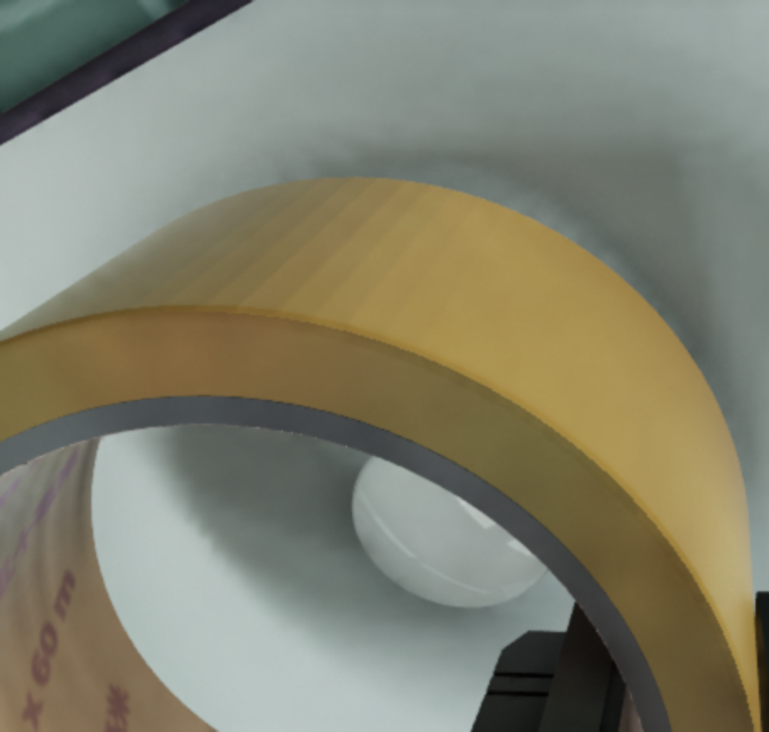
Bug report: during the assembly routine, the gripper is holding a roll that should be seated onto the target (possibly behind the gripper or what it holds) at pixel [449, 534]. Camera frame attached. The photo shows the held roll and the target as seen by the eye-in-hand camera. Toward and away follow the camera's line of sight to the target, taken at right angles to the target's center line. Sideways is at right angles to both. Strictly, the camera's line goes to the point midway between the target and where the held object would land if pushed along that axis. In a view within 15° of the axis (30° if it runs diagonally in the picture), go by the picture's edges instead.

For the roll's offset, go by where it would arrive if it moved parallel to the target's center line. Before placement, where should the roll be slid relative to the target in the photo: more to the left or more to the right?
It should be slid more to the right.

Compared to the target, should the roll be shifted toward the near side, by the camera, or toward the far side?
Toward the far side, 2.9 mm.

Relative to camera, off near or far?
Near

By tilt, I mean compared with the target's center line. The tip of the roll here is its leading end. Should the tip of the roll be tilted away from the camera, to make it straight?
No
